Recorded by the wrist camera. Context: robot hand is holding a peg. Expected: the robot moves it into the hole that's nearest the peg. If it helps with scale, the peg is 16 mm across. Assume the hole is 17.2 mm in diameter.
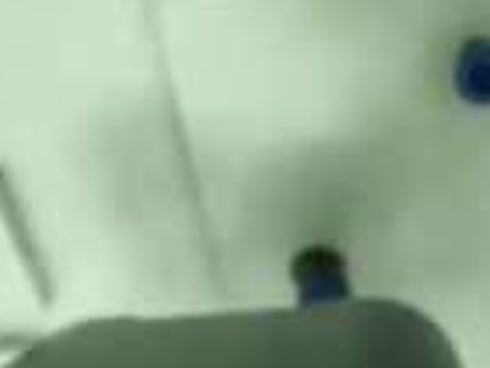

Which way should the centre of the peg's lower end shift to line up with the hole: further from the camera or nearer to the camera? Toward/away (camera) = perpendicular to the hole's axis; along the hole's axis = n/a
Nearer
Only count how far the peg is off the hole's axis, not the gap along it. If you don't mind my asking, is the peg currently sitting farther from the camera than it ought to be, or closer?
farther
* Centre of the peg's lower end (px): [324, 290]
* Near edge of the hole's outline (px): [324, 247]
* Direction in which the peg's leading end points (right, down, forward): [0.02, -0.64, 0.77]
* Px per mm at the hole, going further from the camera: 2.8
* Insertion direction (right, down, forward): [0.12, -0.57, 0.81]
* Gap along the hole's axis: 3.3 mm
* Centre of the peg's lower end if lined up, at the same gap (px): [318, 278]
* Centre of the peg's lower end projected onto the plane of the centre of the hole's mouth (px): [325, 283]
